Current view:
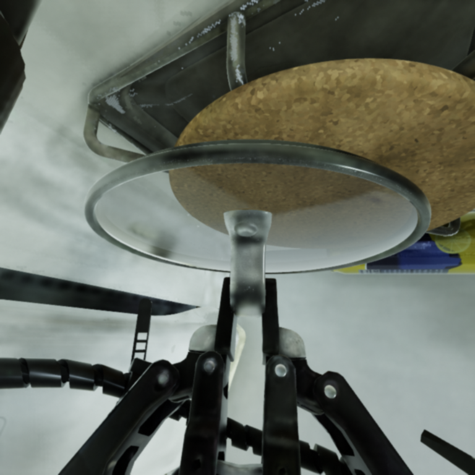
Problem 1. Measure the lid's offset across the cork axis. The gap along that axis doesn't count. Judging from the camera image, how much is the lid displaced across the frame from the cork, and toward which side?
36.3 mm toward the left
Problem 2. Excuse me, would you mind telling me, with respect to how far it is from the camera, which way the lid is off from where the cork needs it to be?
Too near the camera
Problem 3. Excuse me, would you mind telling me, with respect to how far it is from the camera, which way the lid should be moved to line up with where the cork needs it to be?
Farther from the camera
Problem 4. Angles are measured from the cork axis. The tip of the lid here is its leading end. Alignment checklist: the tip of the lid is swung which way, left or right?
left
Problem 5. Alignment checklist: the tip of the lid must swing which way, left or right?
right
